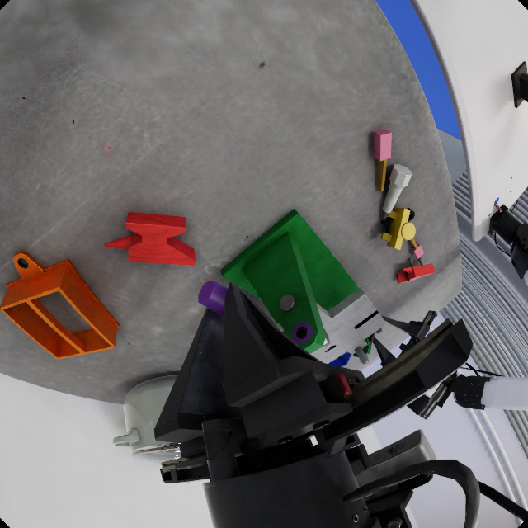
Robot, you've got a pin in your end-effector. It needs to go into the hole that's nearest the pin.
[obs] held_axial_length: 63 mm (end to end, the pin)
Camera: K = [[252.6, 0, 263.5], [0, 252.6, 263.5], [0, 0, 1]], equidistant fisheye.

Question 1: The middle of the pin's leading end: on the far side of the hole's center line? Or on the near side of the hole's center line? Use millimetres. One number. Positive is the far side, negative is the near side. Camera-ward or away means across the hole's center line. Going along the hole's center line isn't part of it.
-2.7

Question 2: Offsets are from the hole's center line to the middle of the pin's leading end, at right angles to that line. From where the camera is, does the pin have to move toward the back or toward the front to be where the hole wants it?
back

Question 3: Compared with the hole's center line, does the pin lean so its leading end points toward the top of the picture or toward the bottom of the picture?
down

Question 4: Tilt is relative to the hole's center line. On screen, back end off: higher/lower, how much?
Higher, 2.1°

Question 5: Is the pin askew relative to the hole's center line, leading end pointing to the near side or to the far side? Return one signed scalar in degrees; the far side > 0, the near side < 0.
-8.5

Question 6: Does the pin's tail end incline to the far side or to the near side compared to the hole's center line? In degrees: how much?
far side, 8.5°

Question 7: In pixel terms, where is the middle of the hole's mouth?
(302, 332)

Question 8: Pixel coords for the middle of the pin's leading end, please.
(280, 331)

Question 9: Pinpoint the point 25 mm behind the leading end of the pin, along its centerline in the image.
(254, 318)

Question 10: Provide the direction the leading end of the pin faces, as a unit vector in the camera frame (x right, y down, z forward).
[0.68, 0.49, 0.55]

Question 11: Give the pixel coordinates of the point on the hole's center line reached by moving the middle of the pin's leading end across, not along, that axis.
(281, 322)

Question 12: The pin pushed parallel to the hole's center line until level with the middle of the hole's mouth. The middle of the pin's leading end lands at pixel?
(301, 340)
